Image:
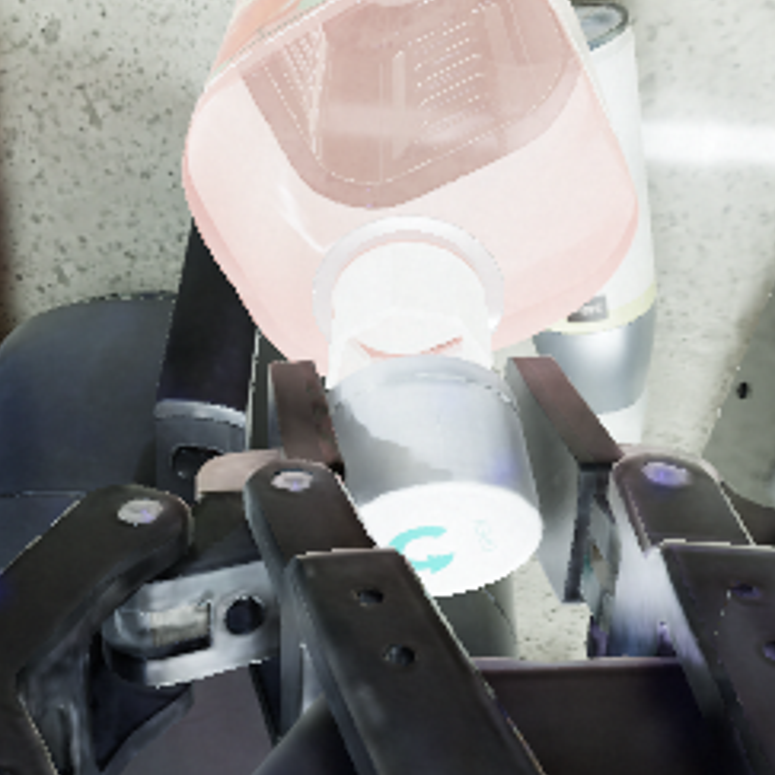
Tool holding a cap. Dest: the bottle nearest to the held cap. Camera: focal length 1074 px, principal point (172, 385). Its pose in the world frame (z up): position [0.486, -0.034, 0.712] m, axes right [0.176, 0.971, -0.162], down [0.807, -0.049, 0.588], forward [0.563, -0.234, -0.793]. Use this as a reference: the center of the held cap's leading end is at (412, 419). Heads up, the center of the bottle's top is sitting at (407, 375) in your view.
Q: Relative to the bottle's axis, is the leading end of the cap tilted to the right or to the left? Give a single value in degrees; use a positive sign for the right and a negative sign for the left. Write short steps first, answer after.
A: Leading end at (412, 419)
20 mm back along its center line: (432, 527)
If it were straight, that would be at (414, 506)
The difference has a component of 17.6 px to the right
At about 7.21 px/mm, that's 17.6 / 7.21 = 2.4 mm
Its tail end leans asin(2.4 / 20) = 7° that way, so its leading end points to the left
Final answer: -7

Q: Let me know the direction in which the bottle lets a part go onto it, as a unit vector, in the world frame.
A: [0.00, 0.00, -1.00]

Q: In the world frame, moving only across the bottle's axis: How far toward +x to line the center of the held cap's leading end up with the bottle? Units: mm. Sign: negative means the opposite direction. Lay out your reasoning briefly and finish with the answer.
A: Move to the right ≈ -0.6 mm, along [0.03, 1.00, 0.00]
Move further from the camera ≈ -3.6 mm, along [1.00, -0.03, 0.00]
x: -0.6 × 0.03 + -3.6 × 1.0 = -3.6 mm
Final answer: -3.6

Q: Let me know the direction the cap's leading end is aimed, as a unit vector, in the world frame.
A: [-0.24, -0.11, -0.96]

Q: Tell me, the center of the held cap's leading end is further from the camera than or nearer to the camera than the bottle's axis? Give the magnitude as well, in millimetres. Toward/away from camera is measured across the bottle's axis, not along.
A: 3.6 mm further

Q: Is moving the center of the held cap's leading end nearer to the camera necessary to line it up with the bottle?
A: Yes

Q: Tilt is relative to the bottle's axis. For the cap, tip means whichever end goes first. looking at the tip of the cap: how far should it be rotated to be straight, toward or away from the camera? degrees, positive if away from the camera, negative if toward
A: +14°

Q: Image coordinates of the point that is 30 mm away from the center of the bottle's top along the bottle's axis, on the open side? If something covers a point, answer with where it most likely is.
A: (409, 501)

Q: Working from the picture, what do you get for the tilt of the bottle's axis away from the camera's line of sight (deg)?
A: 35

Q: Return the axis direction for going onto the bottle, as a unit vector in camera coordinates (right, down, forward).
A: [0.16, -0.59, 0.79]

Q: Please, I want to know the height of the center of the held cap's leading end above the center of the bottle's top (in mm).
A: 7.0

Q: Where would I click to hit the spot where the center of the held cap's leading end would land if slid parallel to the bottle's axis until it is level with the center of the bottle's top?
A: (411, 393)

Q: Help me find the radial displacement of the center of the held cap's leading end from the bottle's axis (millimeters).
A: 3.6
